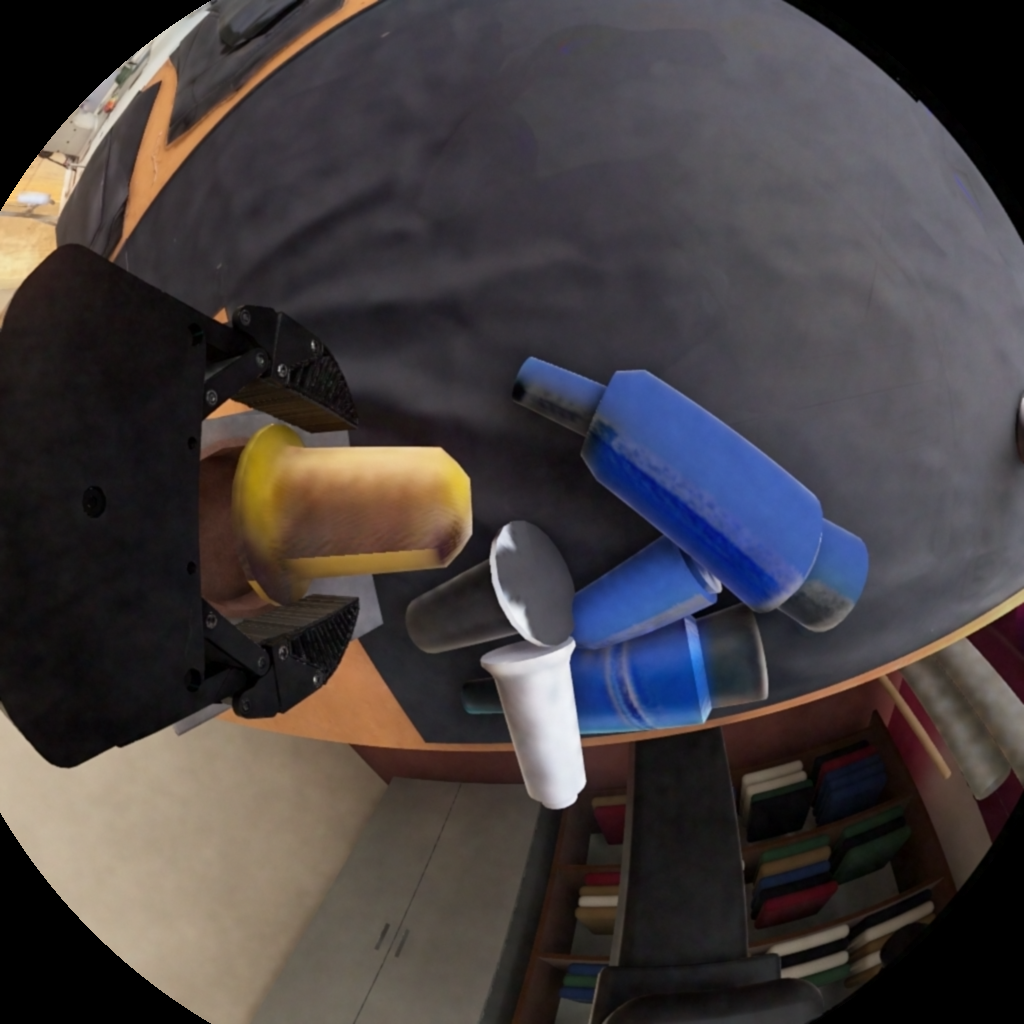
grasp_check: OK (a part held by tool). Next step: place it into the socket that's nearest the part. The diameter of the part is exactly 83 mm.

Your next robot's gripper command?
Tilt the part's tail end 32° toward the viewer, pivoting on its leading end. Shift the part 5.5 mm toward the bottom of the picture and 4.9 mm toward the viewer. Then guide it straight in.

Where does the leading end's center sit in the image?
(280, 514)

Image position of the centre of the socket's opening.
(246, 527)

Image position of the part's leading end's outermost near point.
(230, 515)

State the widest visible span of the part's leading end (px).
180

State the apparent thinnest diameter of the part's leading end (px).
83

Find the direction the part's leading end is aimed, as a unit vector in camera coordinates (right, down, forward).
[-1.00, 0.05, -0.07]

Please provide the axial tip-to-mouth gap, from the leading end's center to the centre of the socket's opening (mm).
29.6

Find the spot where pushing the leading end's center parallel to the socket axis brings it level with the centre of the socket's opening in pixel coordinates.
(254, 516)

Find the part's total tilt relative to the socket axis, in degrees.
32
